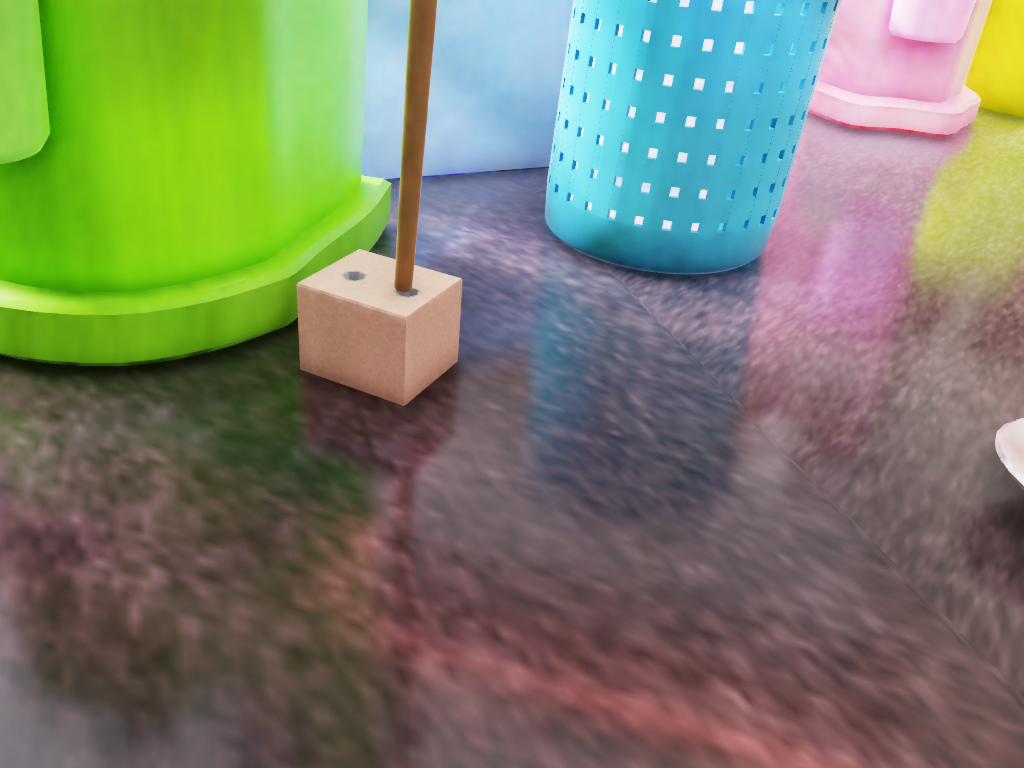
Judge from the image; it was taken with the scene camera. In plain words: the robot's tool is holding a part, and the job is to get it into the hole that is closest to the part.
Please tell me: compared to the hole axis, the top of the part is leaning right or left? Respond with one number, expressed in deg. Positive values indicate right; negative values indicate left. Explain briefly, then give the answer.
Bottom at (403, 288)
50 mm back along its center line: (418, 81)
If it were straight, that would be at (408, 78)
The difference has a component of 10.6 px right
At about 4.66 px/mm, that's 10.6 / 4.66 = 2.3 mm
Its top leans asin(2.3 / 50) = 3° that way, so its bottom points left
So: 3

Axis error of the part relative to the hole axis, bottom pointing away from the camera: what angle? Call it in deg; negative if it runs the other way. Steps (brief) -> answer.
If it were straight, the part would be seen about 65° from end-on
It's seen about 63° from end-on
Its top leans 65 - 63 = 2° toward the camera, so its bottom points away from the camera
So: 2

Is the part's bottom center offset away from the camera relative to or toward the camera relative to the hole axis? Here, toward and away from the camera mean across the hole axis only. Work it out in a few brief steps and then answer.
Bottom at (403, 288), hole at (407, 291)
Gap along the axis ≈ 0.4 mm
Pushed straight in, it lands at (403, 289)
Its miss has a component of 2.3 px away from the camera
Scale that way ≈ 1.77 px/mm
Offset = 2.3 / 1.77 = 1.3 mm
So: away

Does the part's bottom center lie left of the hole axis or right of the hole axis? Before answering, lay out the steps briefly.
Bottom at (403, 288), hole at (407, 291)
Gap along the axis ≈ 0.4 mm
Pushed straight in, it lands at (403, 289)
Its miss has a component of 3.7 px left
Scale that way ≈ 4.12 px/mm
Offset = 3.7 / 4.12 = 0.9 mm
So: left
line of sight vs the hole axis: 64°
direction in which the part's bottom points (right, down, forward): [-0.13, 0.84, 0.53]
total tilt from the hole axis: 3°
